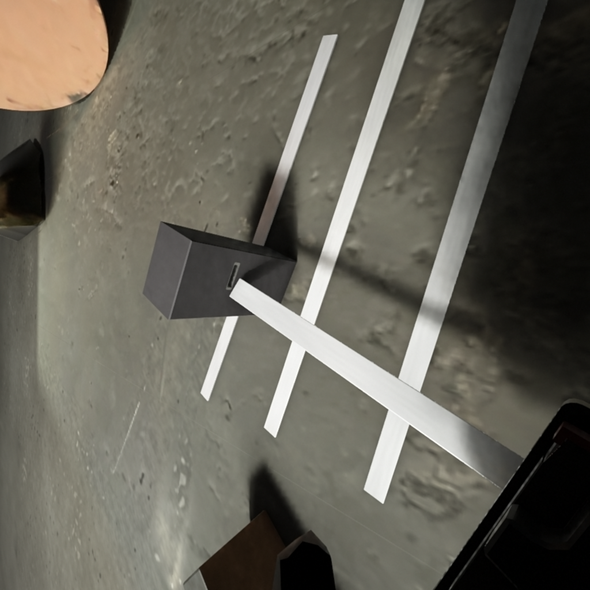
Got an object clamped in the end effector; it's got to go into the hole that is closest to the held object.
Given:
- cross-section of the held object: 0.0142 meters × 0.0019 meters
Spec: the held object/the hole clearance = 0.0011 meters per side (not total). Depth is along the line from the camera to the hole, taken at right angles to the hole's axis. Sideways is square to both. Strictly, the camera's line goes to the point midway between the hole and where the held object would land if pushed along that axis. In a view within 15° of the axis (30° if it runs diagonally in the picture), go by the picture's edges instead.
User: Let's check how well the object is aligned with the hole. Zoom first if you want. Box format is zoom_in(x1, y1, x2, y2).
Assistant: zoom_in(200, 230, 300, 330)
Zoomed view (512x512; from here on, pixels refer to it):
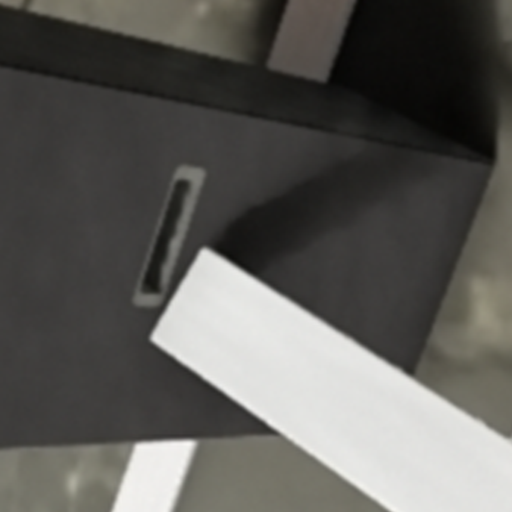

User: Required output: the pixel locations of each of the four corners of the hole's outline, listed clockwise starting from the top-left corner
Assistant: (176, 177), (200, 181), (162, 294), (138, 293)

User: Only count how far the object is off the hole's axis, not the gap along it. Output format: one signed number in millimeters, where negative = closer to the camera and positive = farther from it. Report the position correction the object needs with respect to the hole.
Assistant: -6

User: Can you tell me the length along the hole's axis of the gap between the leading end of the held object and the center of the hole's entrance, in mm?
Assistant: 2

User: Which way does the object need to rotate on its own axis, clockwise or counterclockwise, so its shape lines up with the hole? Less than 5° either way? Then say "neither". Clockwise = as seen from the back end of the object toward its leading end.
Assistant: counterclockwise

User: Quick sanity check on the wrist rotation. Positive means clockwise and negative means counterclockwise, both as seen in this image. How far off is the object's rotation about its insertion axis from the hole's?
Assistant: 16°

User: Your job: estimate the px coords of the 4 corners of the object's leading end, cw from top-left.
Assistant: (204, 246), (213, 250), (159, 342), (150, 338)

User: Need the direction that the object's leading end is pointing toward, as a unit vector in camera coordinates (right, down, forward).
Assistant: [-0.74, -0.43, 0.52]

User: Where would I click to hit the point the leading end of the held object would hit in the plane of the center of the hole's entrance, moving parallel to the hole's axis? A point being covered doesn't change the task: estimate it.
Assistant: (171, 287)

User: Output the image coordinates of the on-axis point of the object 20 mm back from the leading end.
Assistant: (281, 361)

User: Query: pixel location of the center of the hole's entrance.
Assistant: (168, 237)
